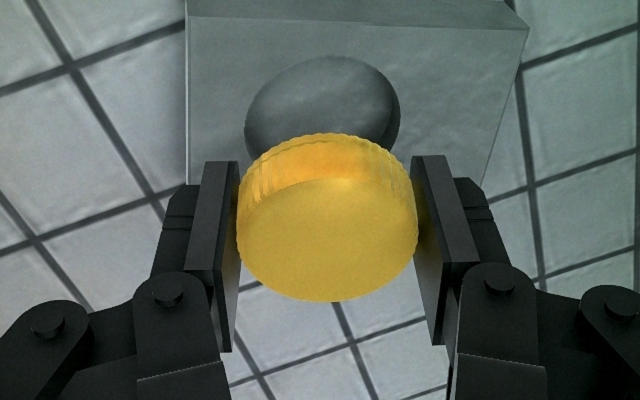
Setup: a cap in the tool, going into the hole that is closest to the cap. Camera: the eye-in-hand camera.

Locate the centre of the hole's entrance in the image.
[323, 128]
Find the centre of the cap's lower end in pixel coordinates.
[325, 203]
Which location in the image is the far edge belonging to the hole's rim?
[342, 187]
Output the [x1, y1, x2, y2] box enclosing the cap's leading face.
[236, 131, 412, 264]
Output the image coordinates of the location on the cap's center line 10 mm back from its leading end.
[327, 234]
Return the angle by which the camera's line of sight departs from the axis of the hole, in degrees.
34°
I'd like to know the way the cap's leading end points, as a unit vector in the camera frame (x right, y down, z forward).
[-0.04, -0.66, 0.75]
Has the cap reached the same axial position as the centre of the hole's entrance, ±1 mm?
No
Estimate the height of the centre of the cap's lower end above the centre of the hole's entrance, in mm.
31.2 mm
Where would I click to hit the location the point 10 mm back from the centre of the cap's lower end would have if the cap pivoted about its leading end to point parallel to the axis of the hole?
[334, 231]
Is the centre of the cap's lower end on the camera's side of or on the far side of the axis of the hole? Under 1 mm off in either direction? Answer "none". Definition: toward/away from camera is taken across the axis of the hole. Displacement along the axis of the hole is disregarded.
Camera's side
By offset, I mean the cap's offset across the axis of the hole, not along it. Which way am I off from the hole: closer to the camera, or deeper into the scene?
Closer to the camera.
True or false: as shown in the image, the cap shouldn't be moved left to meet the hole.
True
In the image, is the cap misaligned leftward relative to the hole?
Yes
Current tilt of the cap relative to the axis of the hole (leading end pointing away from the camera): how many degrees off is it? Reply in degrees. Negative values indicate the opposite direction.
-1
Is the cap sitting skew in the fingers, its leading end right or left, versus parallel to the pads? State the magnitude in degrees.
0°
